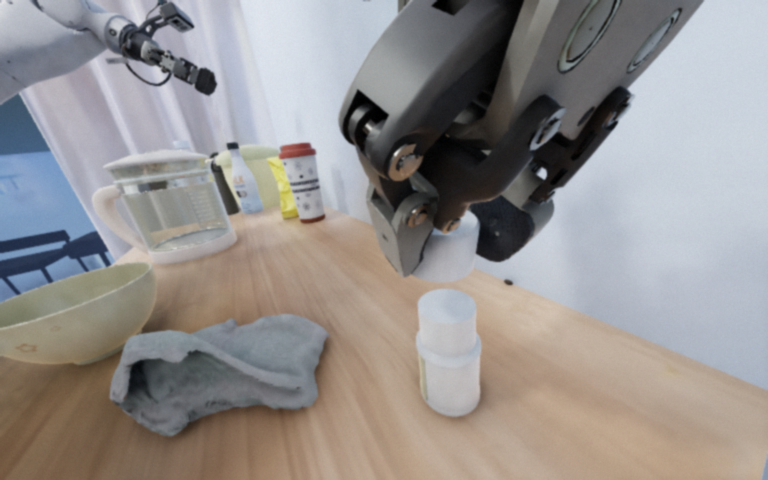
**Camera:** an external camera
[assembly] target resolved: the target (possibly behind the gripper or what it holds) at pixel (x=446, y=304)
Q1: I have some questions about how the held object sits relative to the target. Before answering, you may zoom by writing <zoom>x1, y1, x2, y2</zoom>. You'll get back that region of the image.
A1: <zoom>350, 190, 540, 380</zoom>
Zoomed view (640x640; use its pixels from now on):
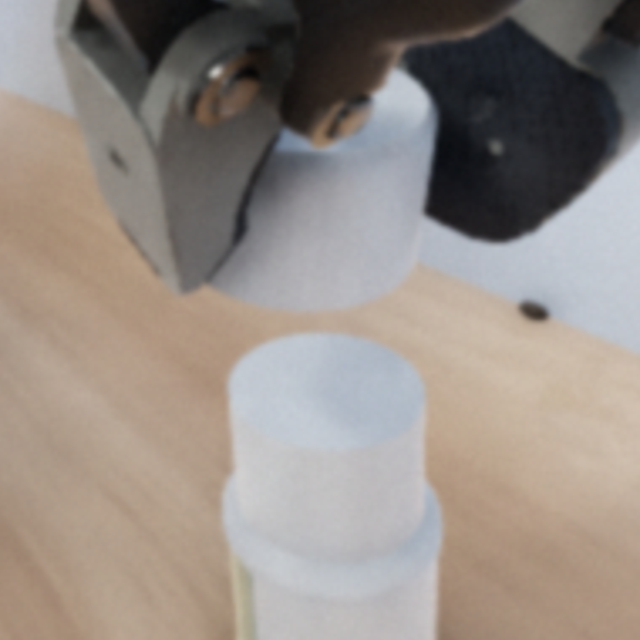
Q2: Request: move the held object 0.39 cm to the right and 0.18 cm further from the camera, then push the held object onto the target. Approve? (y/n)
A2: No. Tilt the held object's top 5° to the left and 8° further from the camera, pivoting on its bottom. Then make that move, and guide it straight on.
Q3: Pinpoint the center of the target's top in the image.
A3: (323, 385)
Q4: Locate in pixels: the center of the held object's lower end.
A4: (292, 235)
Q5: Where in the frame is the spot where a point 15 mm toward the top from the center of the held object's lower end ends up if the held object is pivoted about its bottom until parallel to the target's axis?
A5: (287, 145)
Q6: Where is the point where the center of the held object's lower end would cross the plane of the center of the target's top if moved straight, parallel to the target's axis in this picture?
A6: (300, 391)
